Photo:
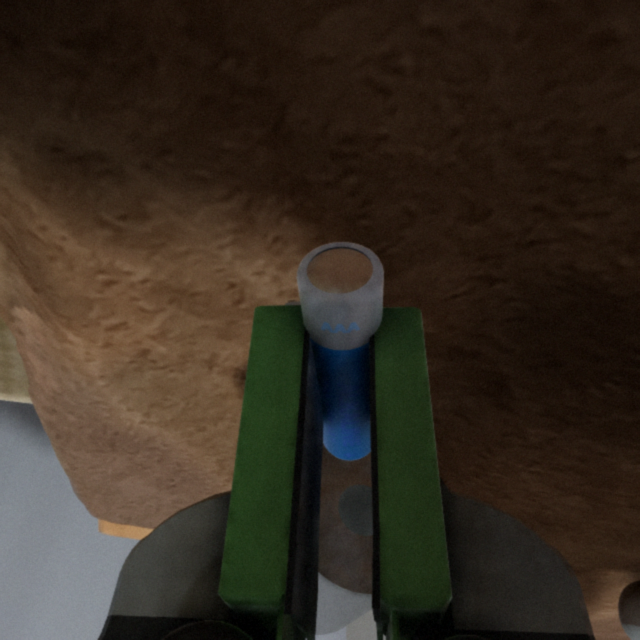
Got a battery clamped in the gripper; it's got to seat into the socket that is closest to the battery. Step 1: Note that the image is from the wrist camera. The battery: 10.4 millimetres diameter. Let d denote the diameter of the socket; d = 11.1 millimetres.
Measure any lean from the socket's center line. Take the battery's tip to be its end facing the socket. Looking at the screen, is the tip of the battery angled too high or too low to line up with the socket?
Too high
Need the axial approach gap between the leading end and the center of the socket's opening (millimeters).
22.7
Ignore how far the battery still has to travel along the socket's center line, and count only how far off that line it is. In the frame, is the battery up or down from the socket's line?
It's up from the line in the frame.
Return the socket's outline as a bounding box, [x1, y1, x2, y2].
[338, 484, 387, 535]
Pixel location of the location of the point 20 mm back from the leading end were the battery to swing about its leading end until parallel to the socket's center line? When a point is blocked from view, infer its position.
[385, 378]
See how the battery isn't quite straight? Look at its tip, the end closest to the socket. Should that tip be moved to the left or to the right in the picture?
Left
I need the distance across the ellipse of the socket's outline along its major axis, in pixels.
54
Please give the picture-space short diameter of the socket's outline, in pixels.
46
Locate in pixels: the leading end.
[349, 437]
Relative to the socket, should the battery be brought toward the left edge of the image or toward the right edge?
It should be brought toward the right edge.
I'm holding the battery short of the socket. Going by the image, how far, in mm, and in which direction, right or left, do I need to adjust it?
9.4 mm, right
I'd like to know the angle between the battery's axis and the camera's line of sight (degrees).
26
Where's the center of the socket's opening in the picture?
[362, 509]
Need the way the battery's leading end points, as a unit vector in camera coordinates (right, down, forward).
[0.07, 0.63, 0.77]
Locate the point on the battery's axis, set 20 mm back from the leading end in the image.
[346, 380]
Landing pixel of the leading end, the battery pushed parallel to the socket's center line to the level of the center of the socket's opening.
[321, 485]
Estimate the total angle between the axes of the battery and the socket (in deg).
18
